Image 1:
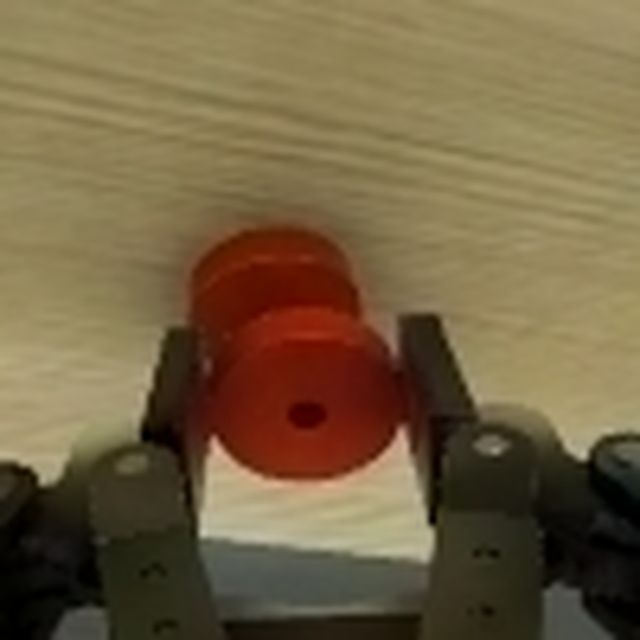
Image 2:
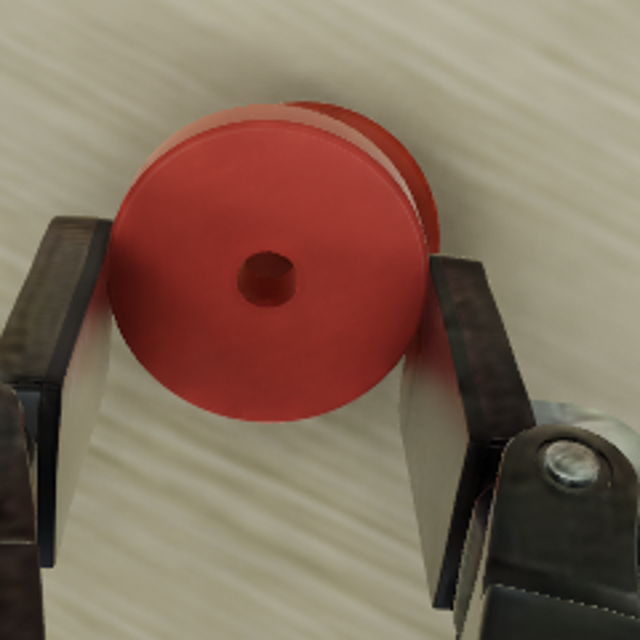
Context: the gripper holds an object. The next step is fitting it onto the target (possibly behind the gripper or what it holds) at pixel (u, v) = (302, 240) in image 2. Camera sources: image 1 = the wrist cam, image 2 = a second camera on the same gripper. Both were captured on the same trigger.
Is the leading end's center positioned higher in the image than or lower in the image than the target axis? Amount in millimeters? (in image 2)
0.5 mm higher

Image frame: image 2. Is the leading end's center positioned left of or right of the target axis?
Left

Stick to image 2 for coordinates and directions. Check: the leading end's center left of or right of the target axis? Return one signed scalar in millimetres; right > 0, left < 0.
-3.5

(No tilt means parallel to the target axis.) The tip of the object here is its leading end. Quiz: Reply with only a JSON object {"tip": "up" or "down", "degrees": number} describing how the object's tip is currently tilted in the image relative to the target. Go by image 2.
{"tip": "up", "degrees": 12}

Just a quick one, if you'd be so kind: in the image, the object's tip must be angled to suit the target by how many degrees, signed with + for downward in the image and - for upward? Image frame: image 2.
+12°

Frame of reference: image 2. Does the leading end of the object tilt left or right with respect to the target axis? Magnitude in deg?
2° left
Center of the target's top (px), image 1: (276, 322)
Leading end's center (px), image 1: (303, 381)
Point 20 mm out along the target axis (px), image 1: (287, 399)
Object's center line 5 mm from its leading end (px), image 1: (305, 398)
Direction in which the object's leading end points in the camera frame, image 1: [0.00, -0.54, 0.84]
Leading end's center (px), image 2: (269, 251)
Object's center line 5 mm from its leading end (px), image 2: (268, 265)
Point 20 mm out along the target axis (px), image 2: (297, 260)
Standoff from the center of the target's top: 15.8 mm
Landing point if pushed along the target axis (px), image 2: (276, 236)
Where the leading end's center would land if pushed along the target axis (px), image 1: (293, 320)
